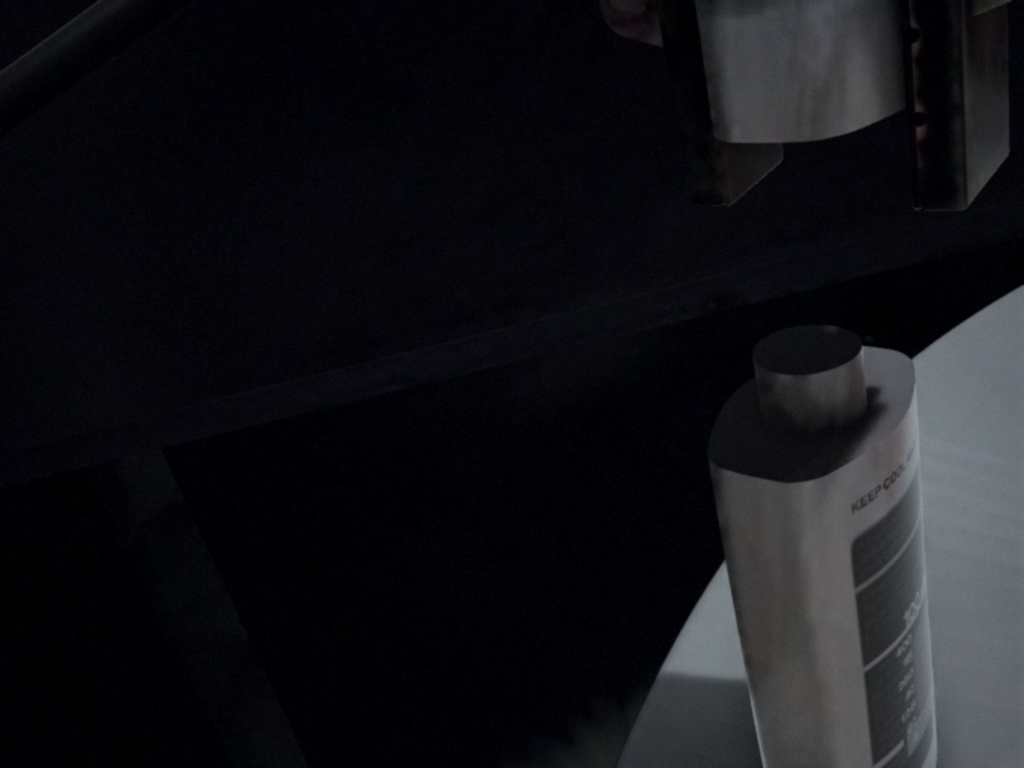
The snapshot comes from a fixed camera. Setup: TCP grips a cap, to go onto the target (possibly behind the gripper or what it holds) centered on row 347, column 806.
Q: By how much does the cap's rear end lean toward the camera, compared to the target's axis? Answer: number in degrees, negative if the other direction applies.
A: 0.2
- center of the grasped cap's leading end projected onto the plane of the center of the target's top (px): [858, 338]
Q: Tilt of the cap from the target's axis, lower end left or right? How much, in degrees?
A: right, 0.4°
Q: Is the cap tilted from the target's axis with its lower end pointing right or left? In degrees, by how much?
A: right, 0.4°
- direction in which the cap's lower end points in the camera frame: [0.24, 0.86, 0.46]
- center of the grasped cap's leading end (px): [837, 90]
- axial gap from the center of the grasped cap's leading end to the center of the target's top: 42.2 mm
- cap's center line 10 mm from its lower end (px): [831, 22]
